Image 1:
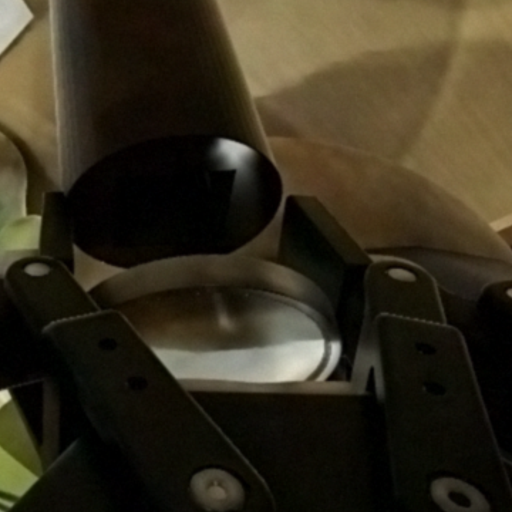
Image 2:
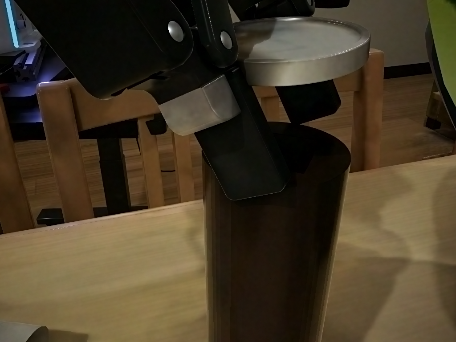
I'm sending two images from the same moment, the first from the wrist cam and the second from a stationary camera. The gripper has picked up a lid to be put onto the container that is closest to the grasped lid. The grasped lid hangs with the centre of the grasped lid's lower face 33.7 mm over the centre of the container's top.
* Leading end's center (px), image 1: [195, 334]
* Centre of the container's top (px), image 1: [171, 211]
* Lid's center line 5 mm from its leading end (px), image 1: [198, 355]
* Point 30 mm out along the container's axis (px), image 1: [193, 320]
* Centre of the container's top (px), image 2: [275, 149]
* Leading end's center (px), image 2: [278, 56]
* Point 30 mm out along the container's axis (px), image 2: [280, 67]
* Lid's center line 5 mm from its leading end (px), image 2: [278, 41]
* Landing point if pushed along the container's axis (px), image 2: [272, 149]
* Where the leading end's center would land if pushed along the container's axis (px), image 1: [170, 209]
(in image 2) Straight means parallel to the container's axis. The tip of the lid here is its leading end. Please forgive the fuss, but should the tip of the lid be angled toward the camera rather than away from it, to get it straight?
Yes
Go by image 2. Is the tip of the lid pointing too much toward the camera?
No
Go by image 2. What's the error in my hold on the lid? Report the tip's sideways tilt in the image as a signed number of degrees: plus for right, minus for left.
4°
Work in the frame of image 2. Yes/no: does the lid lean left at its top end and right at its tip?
yes
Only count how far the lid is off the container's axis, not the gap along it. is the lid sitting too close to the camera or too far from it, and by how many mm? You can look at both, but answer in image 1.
too close to the camera, 0.8 mm
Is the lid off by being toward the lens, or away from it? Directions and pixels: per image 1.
Toward the lens, 0.8 mm.
